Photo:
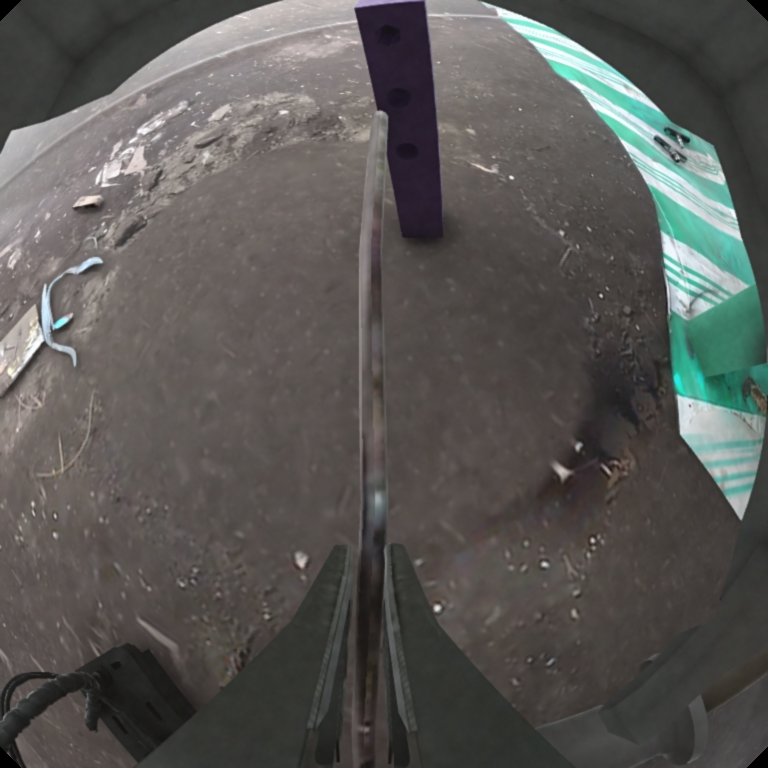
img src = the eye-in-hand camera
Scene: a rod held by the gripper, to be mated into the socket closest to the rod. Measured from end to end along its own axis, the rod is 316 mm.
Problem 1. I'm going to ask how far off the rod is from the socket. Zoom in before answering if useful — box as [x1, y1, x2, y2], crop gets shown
[340, 60, 440, 160]
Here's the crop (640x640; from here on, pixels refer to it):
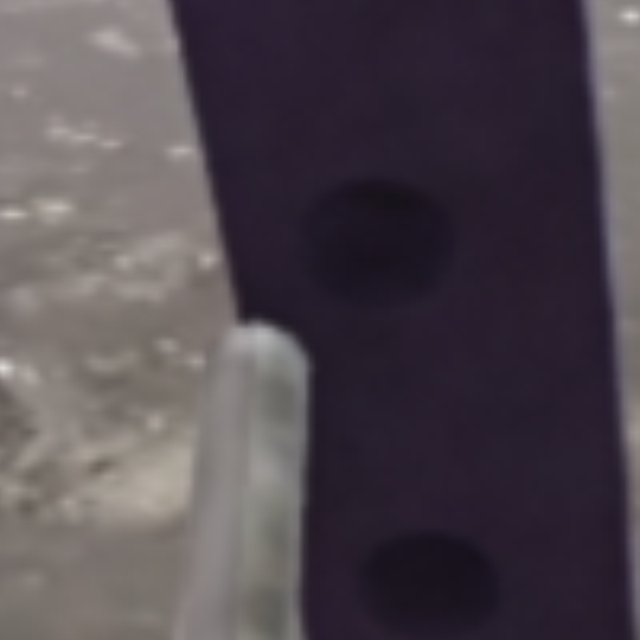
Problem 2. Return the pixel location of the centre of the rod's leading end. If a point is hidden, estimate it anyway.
[255, 352]
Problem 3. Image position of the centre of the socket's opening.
[376, 244]
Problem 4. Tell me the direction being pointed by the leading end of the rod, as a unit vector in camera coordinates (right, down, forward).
[0.02, -0.98, 0.22]
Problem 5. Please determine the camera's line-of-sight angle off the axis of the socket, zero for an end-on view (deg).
27°
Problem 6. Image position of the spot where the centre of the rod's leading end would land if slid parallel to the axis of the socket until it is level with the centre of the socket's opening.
[283, 216]
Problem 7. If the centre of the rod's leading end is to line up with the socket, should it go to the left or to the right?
right
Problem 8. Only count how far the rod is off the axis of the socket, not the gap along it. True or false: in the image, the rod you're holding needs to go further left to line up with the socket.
False
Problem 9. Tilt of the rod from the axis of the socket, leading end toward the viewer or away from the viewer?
toward
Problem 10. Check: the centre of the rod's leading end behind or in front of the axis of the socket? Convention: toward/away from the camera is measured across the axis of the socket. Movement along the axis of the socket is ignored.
in front
